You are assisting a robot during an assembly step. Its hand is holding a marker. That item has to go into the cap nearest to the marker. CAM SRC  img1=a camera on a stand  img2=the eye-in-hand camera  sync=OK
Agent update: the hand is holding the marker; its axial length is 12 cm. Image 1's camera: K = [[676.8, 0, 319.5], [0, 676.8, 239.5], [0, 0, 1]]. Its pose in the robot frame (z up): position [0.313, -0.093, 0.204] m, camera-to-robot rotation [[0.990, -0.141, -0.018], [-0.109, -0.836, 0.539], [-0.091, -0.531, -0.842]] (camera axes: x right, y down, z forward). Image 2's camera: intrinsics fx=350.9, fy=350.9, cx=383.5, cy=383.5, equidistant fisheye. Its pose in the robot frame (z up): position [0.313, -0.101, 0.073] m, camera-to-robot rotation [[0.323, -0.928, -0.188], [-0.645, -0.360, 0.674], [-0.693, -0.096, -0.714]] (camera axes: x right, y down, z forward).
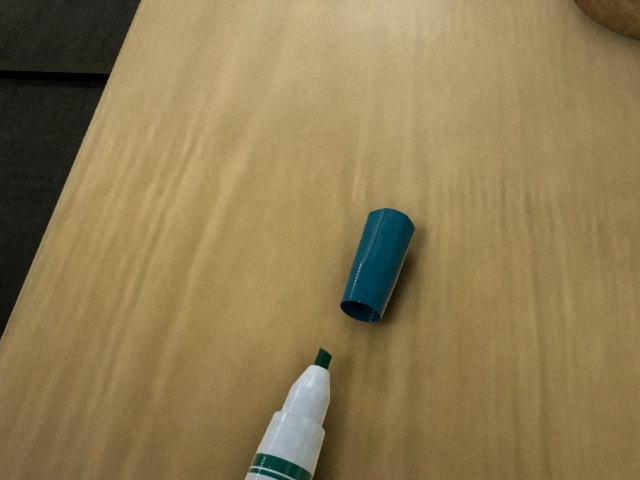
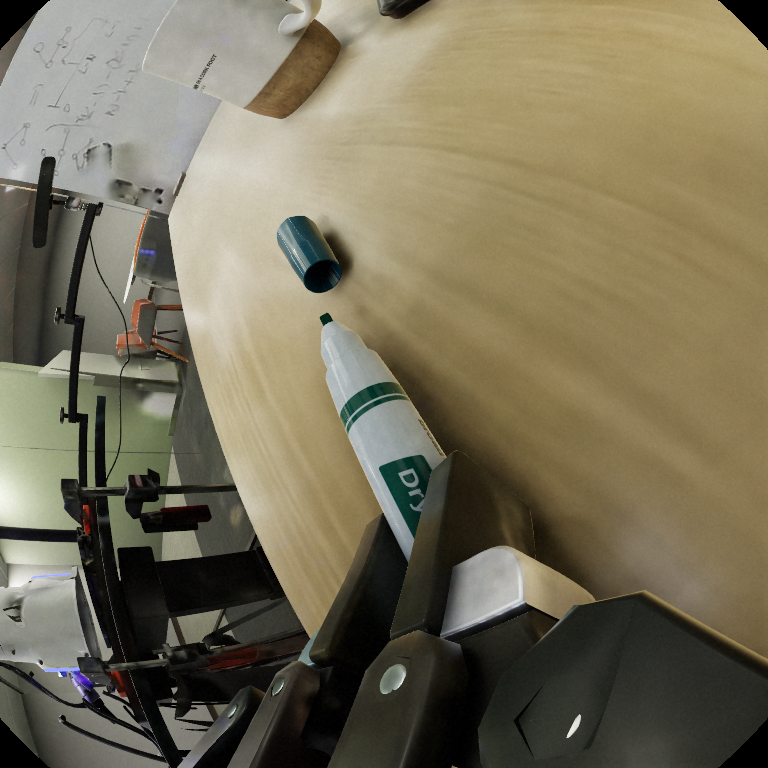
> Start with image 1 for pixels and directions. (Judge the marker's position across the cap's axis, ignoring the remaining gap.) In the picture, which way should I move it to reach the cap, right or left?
right

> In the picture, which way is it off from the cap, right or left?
left

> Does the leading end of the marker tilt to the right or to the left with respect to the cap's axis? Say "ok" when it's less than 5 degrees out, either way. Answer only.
ok
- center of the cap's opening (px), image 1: (360, 311)
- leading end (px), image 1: (326, 348)
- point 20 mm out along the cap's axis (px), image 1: (340, 368)
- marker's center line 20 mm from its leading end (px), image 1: (303, 408)
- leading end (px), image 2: (324, 316)
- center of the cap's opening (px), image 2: (322, 276)
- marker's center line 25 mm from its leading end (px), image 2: (354, 372)
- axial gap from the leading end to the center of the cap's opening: 16 mm
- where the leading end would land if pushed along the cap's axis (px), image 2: (310, 288)
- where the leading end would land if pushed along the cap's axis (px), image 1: (342, 304)
